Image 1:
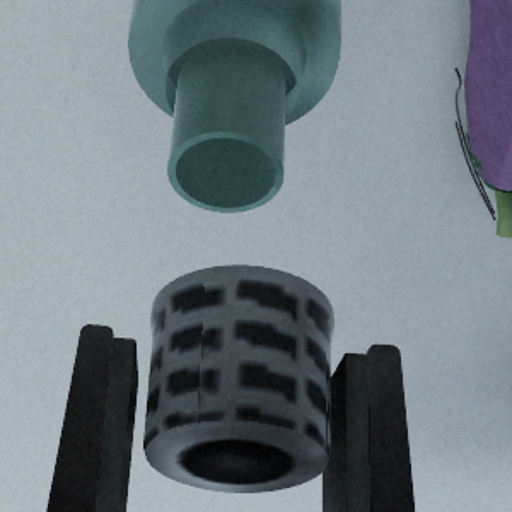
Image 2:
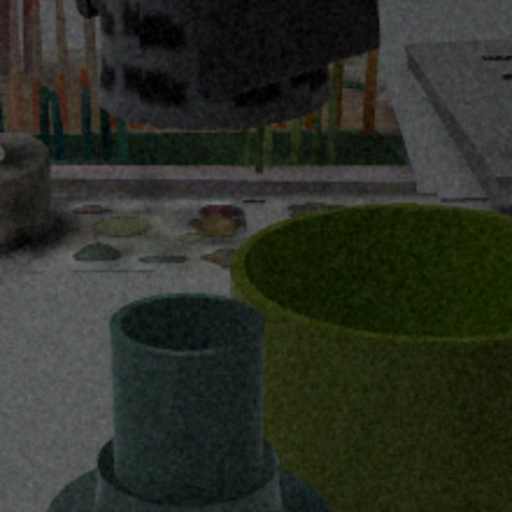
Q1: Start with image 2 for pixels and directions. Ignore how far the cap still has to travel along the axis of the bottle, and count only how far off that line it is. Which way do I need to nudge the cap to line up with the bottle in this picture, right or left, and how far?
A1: Left, 3.4 mm
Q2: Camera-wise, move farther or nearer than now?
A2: Farther
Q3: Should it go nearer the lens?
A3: No
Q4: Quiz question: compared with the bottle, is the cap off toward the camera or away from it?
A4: Toward it
